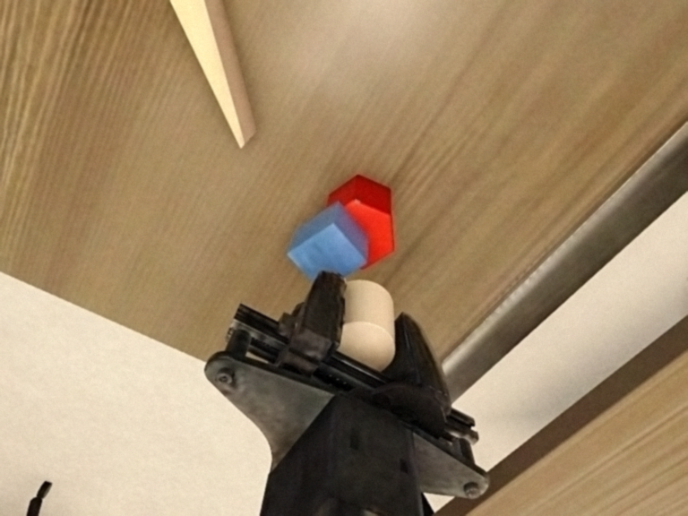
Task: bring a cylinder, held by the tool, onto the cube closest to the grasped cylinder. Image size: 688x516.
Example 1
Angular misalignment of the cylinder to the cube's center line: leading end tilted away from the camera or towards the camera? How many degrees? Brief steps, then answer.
If it were straight, the cylinder would be seen about 36° from end-on
It's seen about 37° from end-on
Its rear end leans 37 - 36 = 1° away from the camera, so its leading end points towards the camera
Final answer: 1° towards
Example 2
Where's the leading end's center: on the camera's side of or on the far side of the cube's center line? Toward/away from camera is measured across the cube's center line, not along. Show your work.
Leading end at (360,306), cube at (326,258)
Gap along the axis ≈ 28.5 mm
Pushed straight on, it lands at (362,273)
Its miss has a component of 9.6 px away from the camera
Scale that way ≈ 1.71 px/mm
Offset = 9.6 / 1.71 = 5.6 mm
Final answer: far side
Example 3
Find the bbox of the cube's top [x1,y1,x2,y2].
[285, 221, 368, 292]
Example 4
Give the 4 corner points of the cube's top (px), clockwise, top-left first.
(285,254), (333,221), (368,263), (320,292)
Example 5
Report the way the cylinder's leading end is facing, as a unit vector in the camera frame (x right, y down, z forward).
[0.07, -0.51, 0.86]
